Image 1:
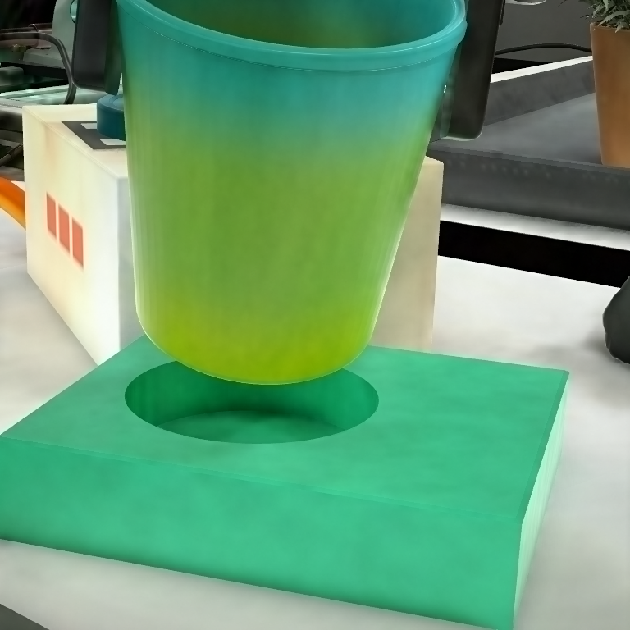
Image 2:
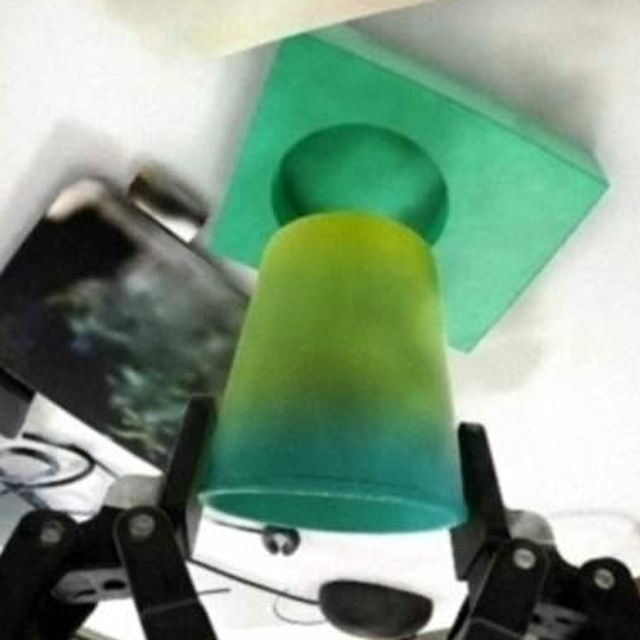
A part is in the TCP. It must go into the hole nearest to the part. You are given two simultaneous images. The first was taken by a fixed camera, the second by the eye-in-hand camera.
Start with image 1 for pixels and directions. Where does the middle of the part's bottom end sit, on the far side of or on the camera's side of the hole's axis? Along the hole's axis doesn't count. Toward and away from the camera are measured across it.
Camera's side
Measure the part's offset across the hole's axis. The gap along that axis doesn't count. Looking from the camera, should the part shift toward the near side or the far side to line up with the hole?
Far side
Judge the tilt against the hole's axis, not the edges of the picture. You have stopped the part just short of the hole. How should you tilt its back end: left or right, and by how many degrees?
Left, 4.2°
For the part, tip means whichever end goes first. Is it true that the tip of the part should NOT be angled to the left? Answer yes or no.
yes
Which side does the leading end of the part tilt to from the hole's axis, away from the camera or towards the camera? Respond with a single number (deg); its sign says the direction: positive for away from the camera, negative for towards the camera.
16.4
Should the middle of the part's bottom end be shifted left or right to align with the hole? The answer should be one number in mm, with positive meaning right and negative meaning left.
-0.2
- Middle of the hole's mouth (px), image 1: (252, 394)
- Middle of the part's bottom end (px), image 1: (254, 318)
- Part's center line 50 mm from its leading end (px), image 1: (278, 107)
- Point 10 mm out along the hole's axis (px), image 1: (253, 352)
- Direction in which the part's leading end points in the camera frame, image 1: [-0.12, 0.83, 0.55]
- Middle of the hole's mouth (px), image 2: (358, 204)
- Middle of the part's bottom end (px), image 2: (350, 262)
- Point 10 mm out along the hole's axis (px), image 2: (355, 222)
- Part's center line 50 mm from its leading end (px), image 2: (338, 422)
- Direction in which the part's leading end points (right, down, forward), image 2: [0.08, -0.85, 0.51]
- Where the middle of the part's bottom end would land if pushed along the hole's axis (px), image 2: (357, 223)
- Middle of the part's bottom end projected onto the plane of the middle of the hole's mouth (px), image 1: (252, 405)
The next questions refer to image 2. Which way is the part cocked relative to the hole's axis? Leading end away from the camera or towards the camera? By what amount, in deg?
Towards, 16.1°
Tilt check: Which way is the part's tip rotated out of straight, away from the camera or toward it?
The tip is rotated 16.1° toward the camera.
